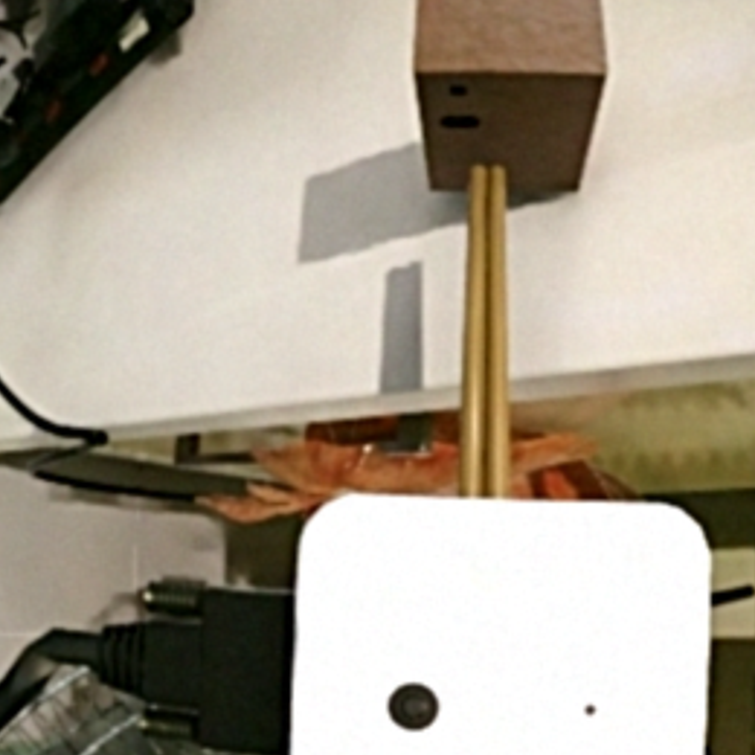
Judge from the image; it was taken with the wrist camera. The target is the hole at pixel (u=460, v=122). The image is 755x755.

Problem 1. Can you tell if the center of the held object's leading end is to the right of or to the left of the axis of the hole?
right

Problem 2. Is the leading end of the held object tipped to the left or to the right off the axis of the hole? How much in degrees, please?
0°

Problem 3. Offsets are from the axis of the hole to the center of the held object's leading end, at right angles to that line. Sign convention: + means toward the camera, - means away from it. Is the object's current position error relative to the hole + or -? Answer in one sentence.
The error is -.

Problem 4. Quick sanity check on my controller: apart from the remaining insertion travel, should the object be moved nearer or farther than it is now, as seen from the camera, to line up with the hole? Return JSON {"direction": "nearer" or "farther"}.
{"direction": "nearer"}

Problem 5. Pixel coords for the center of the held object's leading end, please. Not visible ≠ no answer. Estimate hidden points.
x=487, y=169

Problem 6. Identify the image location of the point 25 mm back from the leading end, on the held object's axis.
x=486, y=245

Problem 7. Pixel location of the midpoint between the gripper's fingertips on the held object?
x=482, y=646

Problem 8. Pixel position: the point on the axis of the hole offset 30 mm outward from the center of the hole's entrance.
x=458, y=211

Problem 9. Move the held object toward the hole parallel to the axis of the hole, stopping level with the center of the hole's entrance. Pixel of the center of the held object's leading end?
x=487, y=139

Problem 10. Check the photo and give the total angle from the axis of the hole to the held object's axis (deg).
1°
